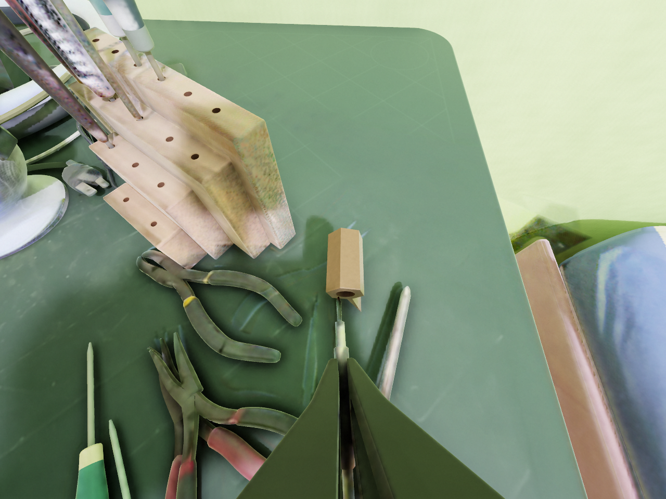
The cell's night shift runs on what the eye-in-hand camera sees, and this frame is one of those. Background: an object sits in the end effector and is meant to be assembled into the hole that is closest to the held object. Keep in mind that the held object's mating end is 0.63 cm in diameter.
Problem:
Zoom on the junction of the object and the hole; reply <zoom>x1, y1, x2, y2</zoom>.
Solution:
<zoom>290, 260, 390, 360</zoom>
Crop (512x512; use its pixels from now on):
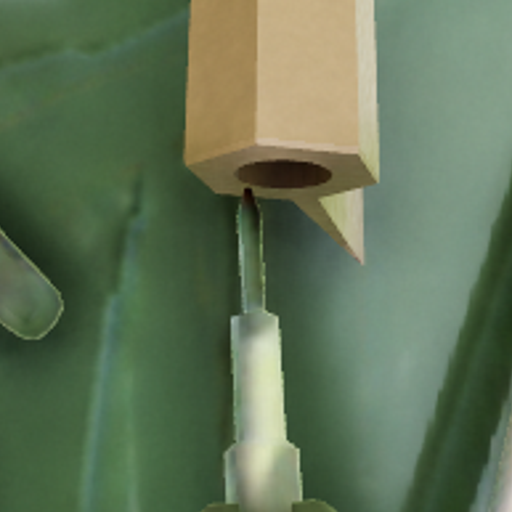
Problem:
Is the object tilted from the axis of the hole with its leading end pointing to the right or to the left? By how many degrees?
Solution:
4° left
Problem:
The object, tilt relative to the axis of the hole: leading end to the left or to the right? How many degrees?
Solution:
4° left
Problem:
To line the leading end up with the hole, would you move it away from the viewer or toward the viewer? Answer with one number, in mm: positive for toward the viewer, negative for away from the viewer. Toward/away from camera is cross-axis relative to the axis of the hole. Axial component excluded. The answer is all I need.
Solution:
3.3
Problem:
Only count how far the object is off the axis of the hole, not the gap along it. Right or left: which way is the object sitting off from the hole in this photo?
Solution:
left
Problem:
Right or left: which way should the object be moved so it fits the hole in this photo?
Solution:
right
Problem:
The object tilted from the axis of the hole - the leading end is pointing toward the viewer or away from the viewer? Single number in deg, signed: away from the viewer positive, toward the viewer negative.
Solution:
1
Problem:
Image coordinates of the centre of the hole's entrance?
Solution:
(283, 174)
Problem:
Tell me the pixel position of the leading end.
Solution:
(247, 188)
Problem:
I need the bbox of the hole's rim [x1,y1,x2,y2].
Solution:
[234, 159, 332, 188]
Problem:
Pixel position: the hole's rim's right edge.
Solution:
(333, 175)
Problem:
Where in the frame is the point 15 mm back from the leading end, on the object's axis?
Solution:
(256, 352)
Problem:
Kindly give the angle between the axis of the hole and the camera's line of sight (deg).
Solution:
73
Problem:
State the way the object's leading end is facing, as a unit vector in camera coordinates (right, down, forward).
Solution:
[-0.04, -0.88, 0.48]
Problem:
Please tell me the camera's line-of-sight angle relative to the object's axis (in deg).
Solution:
72
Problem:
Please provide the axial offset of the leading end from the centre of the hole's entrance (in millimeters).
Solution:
0.4
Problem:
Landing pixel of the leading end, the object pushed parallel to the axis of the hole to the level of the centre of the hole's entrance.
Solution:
(247, 184)
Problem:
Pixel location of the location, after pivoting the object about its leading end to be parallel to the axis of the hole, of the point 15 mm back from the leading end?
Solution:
(245, 353)
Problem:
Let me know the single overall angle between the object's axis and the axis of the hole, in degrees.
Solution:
4
